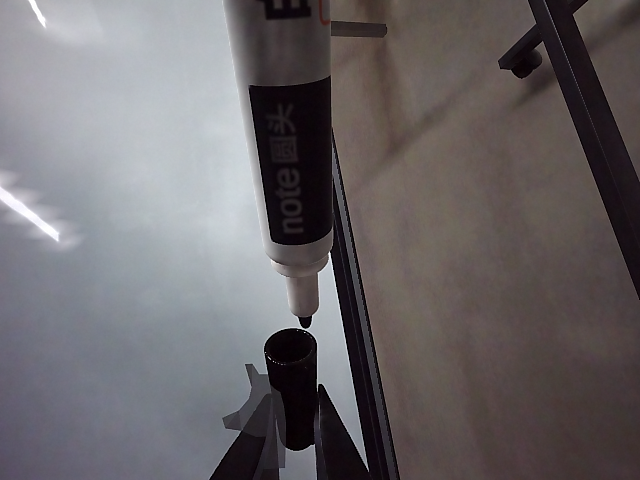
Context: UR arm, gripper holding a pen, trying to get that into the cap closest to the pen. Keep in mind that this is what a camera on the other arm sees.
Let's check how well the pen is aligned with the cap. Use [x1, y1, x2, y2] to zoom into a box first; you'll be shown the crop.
[180, 190, 390, 400]
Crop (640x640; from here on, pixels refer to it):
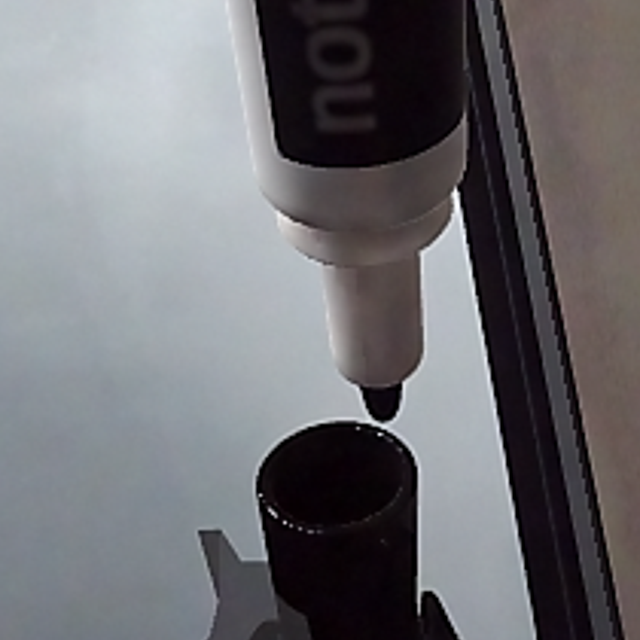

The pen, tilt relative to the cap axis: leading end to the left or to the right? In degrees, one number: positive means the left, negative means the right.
-1.9

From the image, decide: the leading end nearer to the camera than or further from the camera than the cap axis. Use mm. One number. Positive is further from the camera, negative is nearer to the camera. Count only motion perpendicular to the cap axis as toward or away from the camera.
-1.6

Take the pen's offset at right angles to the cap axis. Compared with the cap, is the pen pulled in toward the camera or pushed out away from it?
Pulled in

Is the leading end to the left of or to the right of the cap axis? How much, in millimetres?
right, 4.3 mm

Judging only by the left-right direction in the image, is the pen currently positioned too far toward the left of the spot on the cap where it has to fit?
No

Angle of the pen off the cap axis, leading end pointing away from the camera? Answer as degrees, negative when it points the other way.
9.3

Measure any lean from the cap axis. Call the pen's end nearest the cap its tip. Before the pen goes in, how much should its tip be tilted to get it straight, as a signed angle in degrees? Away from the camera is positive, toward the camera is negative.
-9.3°
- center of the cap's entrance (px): (336, 473)
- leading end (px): (384, 417)
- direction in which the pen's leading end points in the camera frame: [0.04, 0.81, 0.59]
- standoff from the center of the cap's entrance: 7.2 mm
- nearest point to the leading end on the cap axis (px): (332, 409)
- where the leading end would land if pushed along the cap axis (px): (387, 482)
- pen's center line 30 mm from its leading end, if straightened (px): (368, 91)
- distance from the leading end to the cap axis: 4.6 mm
